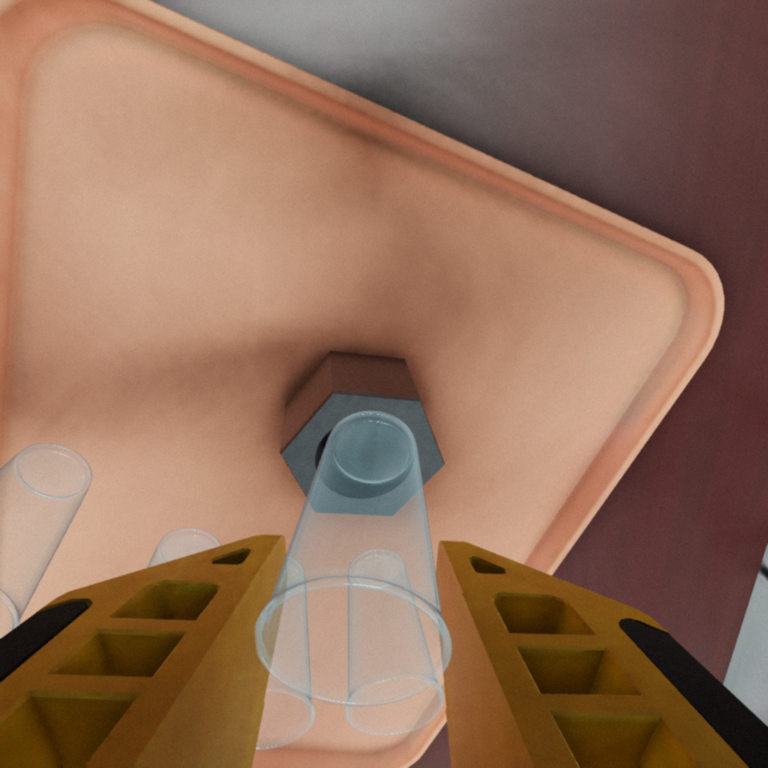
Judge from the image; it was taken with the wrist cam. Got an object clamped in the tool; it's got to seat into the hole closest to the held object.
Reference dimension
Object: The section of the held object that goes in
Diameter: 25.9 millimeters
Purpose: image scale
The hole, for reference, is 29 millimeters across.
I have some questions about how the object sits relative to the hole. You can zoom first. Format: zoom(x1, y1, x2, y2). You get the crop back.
zoom(140, 230, 600, 690)
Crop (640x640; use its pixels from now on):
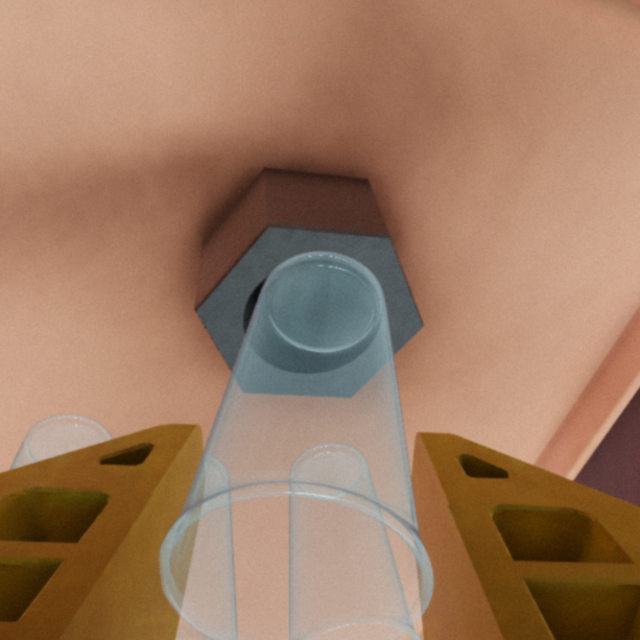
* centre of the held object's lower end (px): (322, 304)
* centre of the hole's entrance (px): (313, 319)
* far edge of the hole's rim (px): (322, 372)
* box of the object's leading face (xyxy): [260, 250, 386, 353]
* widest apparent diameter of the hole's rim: 140 px
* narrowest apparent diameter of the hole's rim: 112 px
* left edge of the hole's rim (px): (244, 331)
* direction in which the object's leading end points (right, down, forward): [0.04, -0.47, 0.88]
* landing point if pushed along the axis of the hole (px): (317, 274)
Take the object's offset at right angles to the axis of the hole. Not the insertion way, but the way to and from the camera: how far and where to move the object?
11.0 mm farther from the camera
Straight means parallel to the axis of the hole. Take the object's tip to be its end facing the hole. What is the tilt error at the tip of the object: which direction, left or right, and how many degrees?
Right, 9.3°
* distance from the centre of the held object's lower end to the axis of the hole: 11.2 mm
